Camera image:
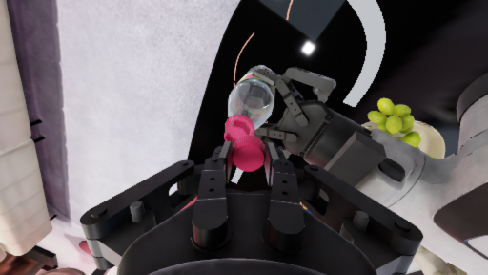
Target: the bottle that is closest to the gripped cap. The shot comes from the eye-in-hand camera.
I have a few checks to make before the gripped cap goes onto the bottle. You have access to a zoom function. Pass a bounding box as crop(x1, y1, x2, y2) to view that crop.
crop(210, 100, 310, 200)
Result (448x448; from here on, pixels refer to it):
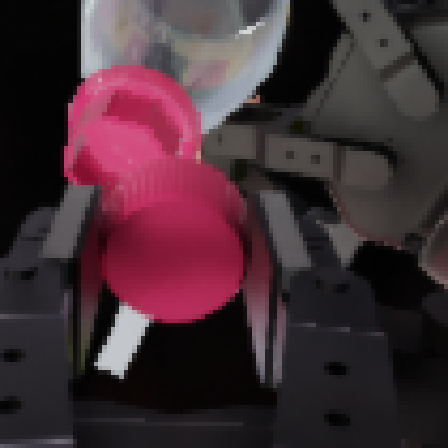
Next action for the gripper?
Tilt the gripped cap's back end 6° left and 8° away from the camera, pivoting on its leading end. Move the gripped cap 16 mm left and 4 mm towards the camera. Then push it straight on.
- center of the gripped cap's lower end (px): (175, 222)
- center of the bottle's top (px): (117, 166)
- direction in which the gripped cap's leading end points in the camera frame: [0.04, -0.43, 0.90]
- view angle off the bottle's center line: 34°
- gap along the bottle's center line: 7 mm
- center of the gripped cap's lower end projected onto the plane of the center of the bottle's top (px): (180, 205)
